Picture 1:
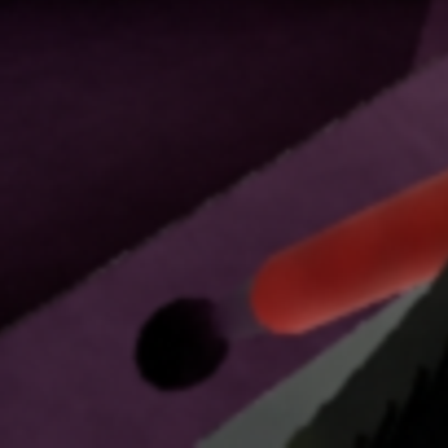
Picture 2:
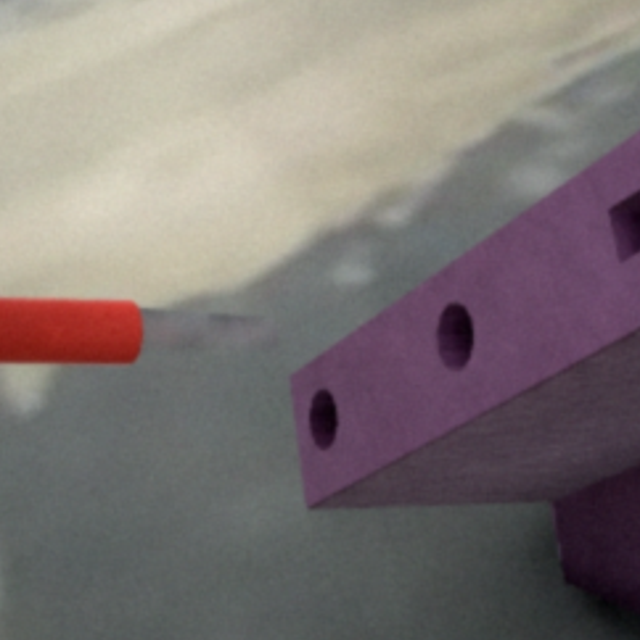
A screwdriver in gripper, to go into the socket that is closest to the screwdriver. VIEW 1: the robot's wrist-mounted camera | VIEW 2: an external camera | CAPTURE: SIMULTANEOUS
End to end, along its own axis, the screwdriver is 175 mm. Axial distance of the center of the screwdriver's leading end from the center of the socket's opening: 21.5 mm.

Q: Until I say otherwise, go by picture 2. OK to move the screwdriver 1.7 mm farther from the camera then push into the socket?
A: Yes. It's already straight, so go ahead.
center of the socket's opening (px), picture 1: [184, 343]
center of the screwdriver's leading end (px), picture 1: [234, 316]
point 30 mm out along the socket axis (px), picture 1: [292, 293]
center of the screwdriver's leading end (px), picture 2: [271, 334]
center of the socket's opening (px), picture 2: [454, 336]
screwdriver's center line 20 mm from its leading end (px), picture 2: [71, 331]
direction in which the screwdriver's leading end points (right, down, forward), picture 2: [0.91, 0.05, 0.42]
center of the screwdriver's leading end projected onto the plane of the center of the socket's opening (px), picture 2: [463, 337]
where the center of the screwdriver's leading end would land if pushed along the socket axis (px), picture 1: [160, 350]
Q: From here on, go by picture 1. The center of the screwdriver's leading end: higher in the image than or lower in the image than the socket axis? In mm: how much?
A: lower, 0.7 mm
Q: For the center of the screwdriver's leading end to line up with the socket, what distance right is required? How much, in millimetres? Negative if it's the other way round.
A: 1.6
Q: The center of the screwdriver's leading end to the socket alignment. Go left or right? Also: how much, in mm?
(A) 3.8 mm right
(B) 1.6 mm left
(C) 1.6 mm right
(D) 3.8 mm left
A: C
